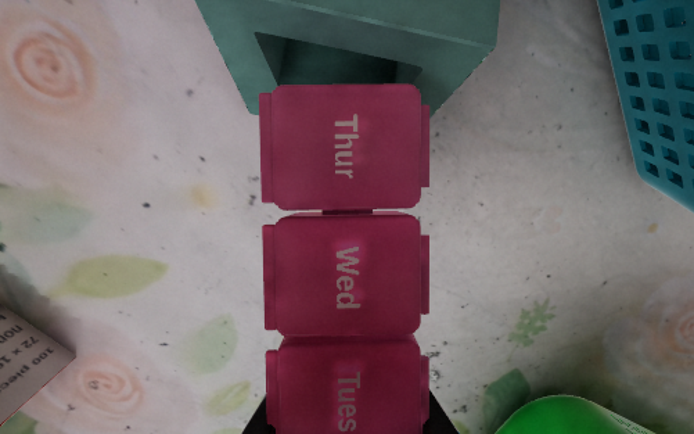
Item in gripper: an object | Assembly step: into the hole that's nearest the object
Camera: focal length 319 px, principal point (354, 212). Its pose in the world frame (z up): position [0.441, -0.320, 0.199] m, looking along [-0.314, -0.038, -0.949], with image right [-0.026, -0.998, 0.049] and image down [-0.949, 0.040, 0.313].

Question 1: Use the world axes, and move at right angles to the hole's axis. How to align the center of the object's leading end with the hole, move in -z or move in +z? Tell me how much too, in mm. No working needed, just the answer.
-z, 1.7 mm
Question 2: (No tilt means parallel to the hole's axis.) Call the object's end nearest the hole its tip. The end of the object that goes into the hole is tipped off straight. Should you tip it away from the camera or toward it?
away
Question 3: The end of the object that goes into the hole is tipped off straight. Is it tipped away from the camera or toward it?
toward
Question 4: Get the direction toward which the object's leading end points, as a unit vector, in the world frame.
[0.96, -0.02, -0.27]
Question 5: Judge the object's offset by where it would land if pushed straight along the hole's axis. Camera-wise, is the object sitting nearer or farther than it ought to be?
nearer
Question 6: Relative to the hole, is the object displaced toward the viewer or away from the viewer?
Toward the viewer
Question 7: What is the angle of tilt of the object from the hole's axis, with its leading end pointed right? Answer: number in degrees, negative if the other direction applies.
-10
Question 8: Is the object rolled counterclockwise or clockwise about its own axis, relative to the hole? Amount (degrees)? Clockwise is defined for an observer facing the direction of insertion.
Counterclockwise, 5°
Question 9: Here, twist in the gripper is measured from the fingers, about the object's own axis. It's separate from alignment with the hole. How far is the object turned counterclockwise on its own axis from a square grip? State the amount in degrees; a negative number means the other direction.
0
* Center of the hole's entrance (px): (337, 76)
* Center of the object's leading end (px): (346, 98)
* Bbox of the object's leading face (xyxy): [271, 82, 420, 111]
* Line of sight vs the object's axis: 73°
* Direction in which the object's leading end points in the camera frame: [-0.01, -1.00, -0.05]
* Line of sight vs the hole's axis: 61°
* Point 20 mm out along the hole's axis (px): (326, 150)
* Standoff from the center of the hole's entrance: 6.4 mm
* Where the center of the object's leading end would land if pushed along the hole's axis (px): (349, 74)
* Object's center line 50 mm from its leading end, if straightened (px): (316, 300)
